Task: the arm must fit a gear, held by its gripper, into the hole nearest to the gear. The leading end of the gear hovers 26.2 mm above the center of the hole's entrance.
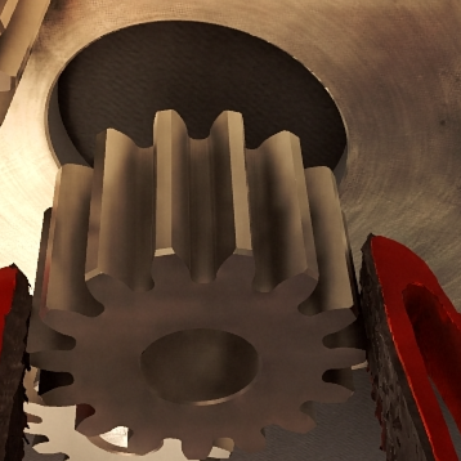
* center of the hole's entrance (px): (196, 148)
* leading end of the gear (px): (196, 225)
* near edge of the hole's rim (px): (220, 26)
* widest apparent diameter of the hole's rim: 306 px
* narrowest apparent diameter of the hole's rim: 220 px
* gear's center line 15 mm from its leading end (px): (198, 304)
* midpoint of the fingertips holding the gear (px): (196, 255)
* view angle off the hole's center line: 43.8°
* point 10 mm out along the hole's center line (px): (188, 190)
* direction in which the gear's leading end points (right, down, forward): [-0.07, -0.72, 0.69]
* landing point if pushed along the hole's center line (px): (219, 105)
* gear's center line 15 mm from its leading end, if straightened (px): (180, 308)
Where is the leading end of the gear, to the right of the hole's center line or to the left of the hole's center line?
right
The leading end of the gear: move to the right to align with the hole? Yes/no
no
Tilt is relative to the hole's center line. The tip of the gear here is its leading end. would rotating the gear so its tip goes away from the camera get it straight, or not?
no
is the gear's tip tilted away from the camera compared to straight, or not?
yes
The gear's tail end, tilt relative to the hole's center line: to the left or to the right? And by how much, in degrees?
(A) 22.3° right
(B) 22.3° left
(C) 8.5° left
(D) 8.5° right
D
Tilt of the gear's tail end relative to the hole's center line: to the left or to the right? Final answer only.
right
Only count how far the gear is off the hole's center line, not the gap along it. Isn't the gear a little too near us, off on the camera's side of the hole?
Yes
